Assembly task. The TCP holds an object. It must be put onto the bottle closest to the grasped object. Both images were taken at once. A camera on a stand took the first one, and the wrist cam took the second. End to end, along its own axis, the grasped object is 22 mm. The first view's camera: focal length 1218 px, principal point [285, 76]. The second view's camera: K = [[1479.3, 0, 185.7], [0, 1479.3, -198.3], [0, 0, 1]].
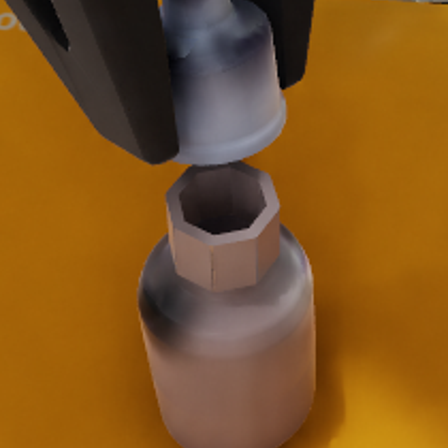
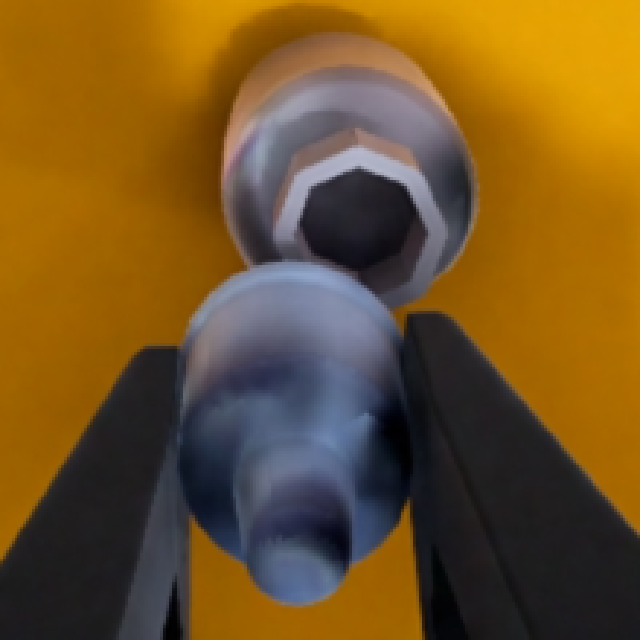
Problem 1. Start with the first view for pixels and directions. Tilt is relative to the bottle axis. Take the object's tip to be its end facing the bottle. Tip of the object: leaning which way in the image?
Right

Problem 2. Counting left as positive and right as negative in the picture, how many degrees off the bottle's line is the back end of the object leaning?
5.8°

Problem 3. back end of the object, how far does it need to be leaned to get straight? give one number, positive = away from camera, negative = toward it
-9.7°

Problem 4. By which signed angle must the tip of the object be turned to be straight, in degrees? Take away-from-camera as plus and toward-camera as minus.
+9.7°

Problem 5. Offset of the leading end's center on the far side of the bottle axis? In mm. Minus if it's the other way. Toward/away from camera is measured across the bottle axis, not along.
10

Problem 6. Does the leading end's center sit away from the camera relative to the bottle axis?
Yes

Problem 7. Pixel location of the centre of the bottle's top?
[222, 200]

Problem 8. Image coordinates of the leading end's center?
[214, 122]

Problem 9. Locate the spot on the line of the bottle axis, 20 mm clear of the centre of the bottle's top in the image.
[217, 68]

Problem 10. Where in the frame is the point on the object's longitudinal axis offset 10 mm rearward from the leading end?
[202, 50]

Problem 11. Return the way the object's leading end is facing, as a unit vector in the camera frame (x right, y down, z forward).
[0.10, 0.82, 0.56]

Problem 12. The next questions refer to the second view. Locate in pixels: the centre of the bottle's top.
[360, 233]

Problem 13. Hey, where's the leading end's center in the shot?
[295, 367]

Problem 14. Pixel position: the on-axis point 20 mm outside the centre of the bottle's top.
[378, 316]

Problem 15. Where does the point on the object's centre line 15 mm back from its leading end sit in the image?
[298, 495]

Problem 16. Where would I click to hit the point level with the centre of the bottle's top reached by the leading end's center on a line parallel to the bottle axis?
[295, 359]

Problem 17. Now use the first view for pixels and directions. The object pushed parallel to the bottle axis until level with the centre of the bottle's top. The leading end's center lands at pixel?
[214, 132]

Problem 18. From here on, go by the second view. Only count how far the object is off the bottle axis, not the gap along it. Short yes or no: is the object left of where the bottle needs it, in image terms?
Yes

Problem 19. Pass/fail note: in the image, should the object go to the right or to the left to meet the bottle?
To the right

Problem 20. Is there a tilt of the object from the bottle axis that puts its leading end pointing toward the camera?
Yes
